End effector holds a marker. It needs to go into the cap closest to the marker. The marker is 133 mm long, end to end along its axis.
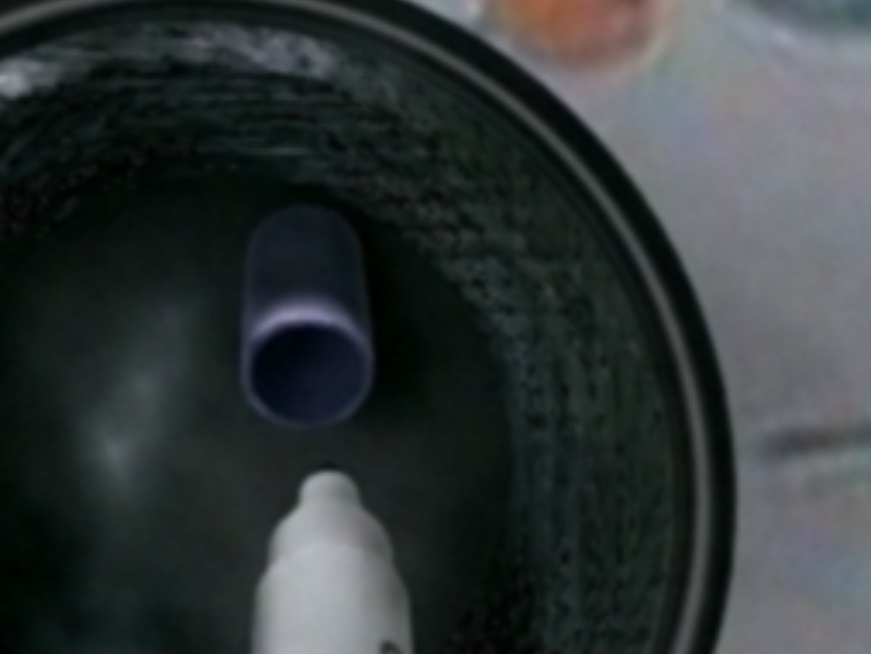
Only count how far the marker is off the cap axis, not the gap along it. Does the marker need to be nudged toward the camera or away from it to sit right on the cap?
Toward it
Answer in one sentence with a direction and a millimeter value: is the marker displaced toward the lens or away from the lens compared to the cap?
It is displaced 2 mm away from the lens.
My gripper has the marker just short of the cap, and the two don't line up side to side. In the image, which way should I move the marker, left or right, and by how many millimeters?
Left, 2 mm
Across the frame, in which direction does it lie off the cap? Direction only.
right
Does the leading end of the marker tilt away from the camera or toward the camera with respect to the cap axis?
away
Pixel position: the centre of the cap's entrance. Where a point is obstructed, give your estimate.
[307, 374]
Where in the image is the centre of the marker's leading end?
[328, 467]
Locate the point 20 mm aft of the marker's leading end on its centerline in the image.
[330, 570]
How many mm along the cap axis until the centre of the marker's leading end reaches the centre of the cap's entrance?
17 mm
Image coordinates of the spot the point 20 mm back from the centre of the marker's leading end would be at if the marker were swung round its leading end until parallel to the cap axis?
[333, 577]
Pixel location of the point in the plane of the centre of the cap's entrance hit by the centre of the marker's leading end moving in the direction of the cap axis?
[324, 386]
